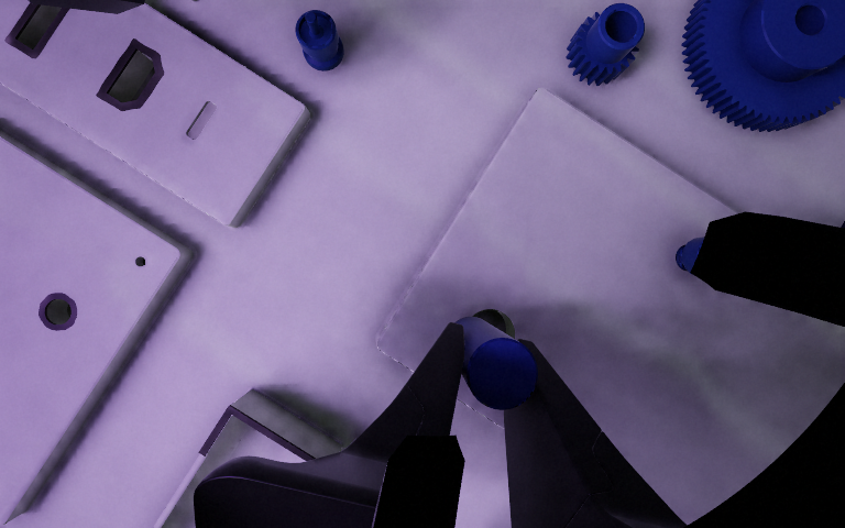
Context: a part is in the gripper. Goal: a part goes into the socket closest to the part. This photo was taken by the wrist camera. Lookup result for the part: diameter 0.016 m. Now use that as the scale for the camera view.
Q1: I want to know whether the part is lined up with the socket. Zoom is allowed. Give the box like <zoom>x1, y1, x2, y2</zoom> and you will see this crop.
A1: <zoom>390, 280, 530, 420</zoom>
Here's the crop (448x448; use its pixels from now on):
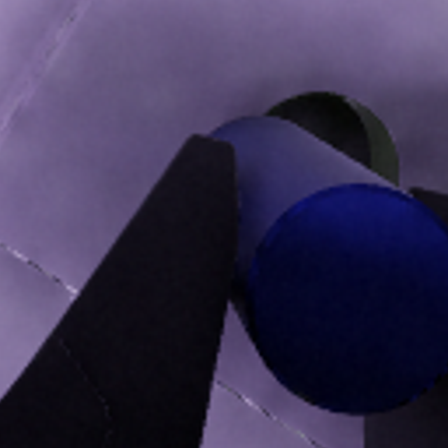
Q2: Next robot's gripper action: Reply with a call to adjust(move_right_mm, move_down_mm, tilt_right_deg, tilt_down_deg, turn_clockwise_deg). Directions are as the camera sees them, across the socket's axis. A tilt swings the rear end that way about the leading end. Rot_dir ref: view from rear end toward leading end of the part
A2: adjust(6.8, -1.7, -1, 0, 0)
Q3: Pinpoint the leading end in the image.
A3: (257, 192)
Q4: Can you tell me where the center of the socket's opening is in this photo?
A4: (319, 173)
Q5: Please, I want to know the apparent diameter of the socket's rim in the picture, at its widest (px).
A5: 161 px
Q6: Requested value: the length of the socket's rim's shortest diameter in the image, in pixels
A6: 157 px
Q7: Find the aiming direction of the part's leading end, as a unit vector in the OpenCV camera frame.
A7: [-0.04, 0.02, 1.00]
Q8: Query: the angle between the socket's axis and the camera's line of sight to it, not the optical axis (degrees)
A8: 13°
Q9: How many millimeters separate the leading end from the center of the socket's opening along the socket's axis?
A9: Can't tell exactly when looking along the axis: about 0 to 14 mm. A look from the side would help.
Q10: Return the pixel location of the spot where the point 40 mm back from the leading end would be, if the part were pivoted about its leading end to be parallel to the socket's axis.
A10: (329, 272)
